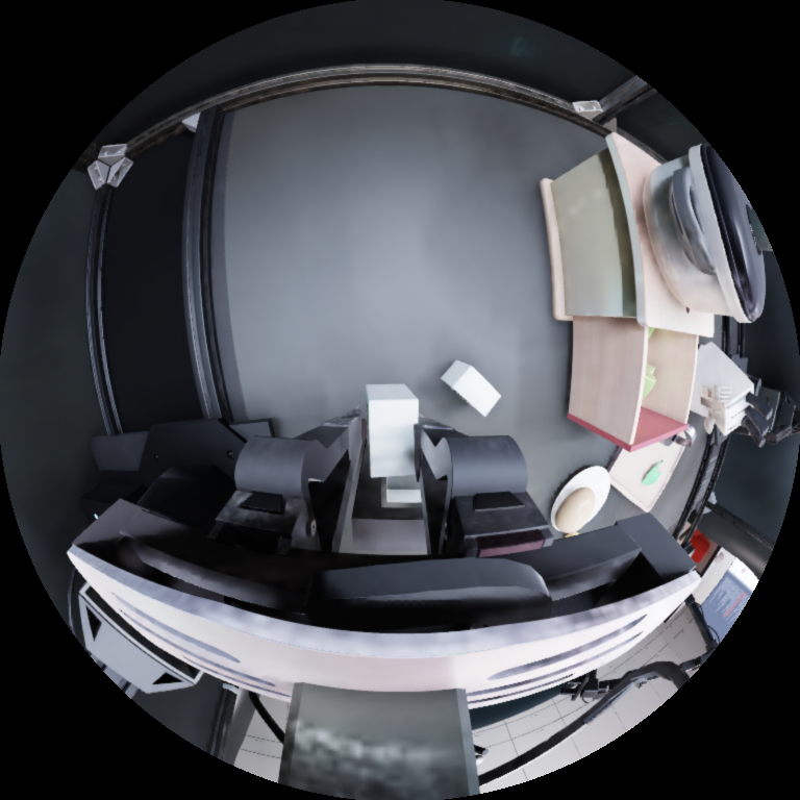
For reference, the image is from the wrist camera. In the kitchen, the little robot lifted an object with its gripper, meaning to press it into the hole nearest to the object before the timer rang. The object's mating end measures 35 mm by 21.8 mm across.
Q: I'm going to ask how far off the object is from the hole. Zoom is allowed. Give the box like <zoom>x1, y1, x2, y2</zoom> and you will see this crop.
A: <zoom>300, 380, 470, 550</zoom>
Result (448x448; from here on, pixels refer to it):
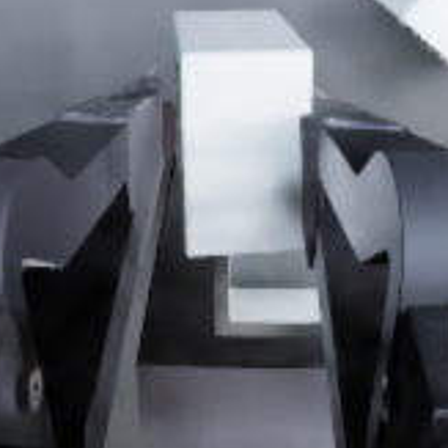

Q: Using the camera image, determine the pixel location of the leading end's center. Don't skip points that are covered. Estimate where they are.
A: (234,211)

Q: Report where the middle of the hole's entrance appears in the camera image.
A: (284,271)

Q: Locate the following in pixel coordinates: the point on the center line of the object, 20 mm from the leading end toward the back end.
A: (234,114)

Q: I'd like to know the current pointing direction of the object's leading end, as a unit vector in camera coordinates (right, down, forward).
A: [-0.01, 0.97, 0.25]

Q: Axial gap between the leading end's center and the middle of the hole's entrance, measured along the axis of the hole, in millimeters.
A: 15 mm

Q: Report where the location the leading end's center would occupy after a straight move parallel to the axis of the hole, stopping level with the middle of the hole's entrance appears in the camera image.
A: (233,275)

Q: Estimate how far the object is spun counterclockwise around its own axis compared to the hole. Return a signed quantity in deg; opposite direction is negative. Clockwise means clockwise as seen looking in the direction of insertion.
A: 6.7

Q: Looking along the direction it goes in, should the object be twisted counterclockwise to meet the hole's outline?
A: No.

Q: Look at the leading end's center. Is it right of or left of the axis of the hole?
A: left

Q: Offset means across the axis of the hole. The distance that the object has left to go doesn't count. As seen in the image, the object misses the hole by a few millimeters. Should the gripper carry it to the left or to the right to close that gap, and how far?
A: To the right, 10 mm

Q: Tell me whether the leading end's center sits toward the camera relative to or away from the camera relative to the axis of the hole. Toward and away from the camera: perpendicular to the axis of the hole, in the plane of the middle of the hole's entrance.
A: toward

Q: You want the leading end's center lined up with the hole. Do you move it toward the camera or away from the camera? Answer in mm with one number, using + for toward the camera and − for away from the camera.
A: -2

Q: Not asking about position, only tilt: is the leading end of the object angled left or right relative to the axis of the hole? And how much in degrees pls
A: 1.6° right

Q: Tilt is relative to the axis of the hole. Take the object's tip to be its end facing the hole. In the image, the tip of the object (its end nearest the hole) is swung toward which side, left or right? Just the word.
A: right

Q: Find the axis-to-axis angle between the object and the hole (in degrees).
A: 1.7
